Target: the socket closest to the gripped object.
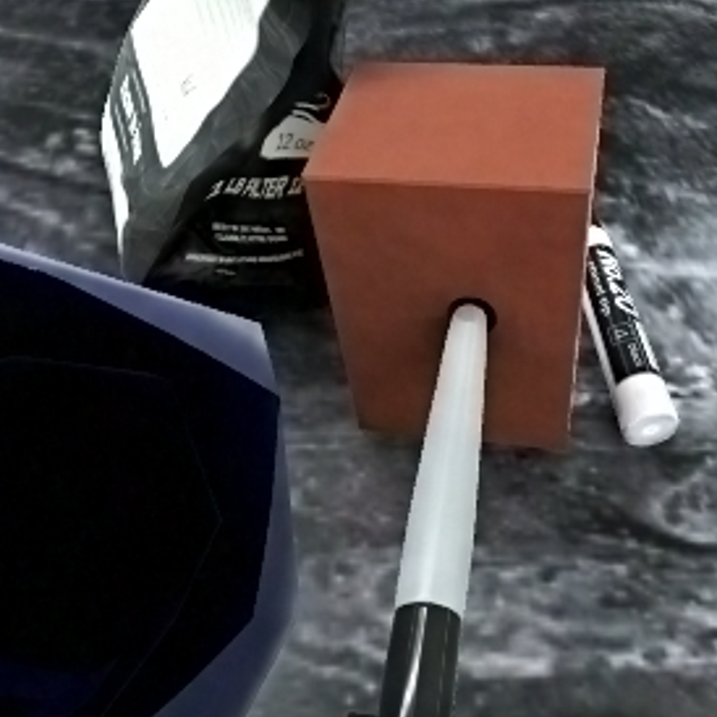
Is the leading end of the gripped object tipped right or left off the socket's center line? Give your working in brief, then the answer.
Leading end at (470, 311)
50 mm back along its center line: (449, 465)
If it were straight, that would be at (435, 463)
The difference has a component of 14.0 px right
At about 4.46 px/mm, that's 14.0 / 4.46 = 3.1 mm
Its rear end leans asin(3.1 / 50) = 4° that way, so its leading end points left
So: Left
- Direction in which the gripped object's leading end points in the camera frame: [0.12, -0.79, 0.60]
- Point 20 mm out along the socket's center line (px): (458, 371)
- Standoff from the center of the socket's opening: 0.2 mm
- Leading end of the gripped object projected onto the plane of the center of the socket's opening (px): (470, 311)
